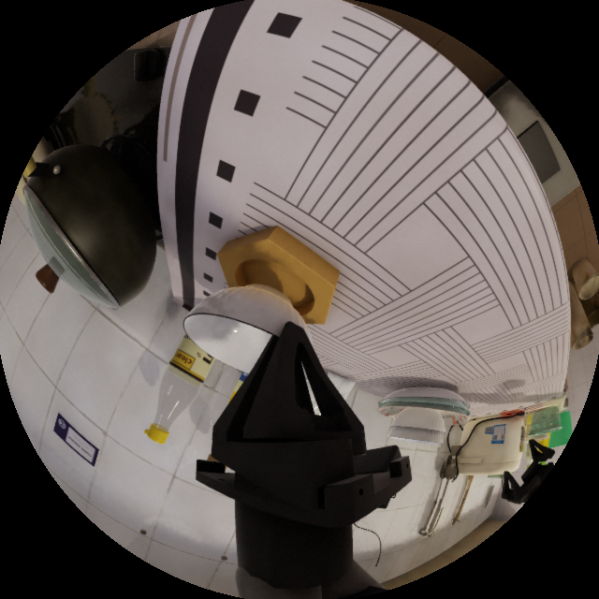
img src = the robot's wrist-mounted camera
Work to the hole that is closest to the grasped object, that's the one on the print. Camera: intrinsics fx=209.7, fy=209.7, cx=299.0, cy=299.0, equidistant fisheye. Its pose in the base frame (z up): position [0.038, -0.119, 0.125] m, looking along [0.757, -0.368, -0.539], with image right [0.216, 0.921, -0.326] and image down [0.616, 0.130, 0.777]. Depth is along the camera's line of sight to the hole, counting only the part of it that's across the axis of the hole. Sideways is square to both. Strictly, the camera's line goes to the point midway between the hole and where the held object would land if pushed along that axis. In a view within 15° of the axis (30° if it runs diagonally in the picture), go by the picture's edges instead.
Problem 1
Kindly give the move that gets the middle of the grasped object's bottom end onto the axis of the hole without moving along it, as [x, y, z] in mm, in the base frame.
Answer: [-3.9, 3.7, 0.0]
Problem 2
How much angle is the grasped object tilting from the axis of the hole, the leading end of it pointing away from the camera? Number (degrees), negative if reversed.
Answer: 5
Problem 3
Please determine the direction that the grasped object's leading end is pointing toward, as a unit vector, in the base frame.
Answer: [0.04, -0.12, -0.99]
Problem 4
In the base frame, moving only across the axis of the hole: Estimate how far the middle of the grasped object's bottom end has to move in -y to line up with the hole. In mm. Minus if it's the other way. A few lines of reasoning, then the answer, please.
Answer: Move right ≈ 0.9 mm, along [0.57, 0.82, 0.00]
Move away from the camera ≈ -5.3 mm, along [0.82, -0.57, 0.00]
y: 0.9 × 0.82 + -5.3 × -0.57 = 3.8 mm
Answer: -3.8
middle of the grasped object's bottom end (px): (265, 303)
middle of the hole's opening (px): (272, 291)
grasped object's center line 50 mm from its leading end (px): (247, 349)
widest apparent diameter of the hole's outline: 86 px
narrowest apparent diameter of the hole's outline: 46 px
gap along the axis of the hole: 12.5 mm
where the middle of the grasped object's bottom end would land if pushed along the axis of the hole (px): (270, 293)
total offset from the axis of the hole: 5.4 mm
